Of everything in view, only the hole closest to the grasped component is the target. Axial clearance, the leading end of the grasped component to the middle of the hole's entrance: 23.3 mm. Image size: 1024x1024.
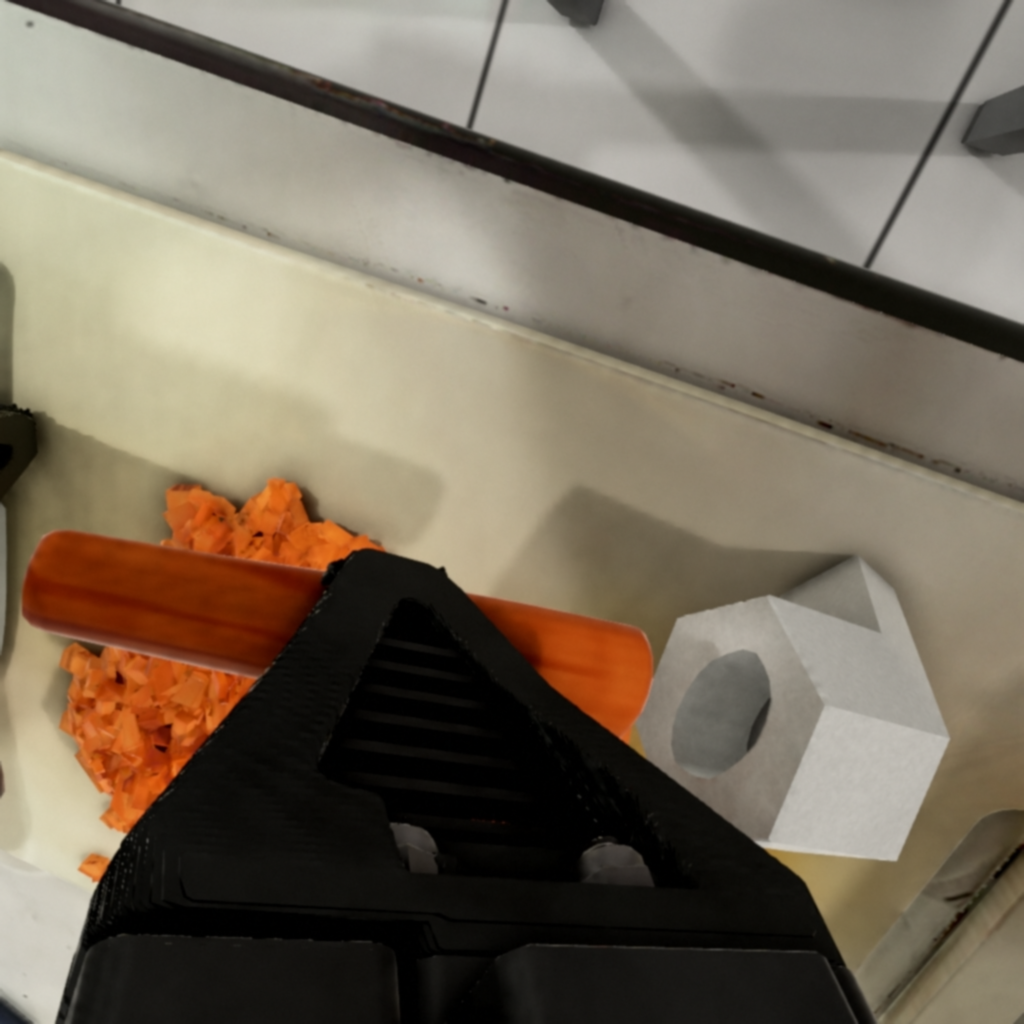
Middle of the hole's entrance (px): (717, 715)
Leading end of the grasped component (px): (624, 693)
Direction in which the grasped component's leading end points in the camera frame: [0.89, 0.25, 0.37]
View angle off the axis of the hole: 46°
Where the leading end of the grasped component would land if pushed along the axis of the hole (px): (715, 714)
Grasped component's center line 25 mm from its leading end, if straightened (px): (513, 666)
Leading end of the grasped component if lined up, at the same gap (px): (627, 693)
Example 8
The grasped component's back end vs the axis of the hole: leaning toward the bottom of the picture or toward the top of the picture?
Down
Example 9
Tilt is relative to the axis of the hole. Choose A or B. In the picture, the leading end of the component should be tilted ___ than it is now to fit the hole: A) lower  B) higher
A
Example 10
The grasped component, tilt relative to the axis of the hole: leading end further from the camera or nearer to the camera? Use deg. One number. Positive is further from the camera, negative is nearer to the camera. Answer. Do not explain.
-4
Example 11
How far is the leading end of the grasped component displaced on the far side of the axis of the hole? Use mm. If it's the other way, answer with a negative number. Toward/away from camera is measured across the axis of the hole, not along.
1
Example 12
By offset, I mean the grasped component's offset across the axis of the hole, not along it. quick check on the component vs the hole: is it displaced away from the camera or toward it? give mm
away from the camera, 1 mm
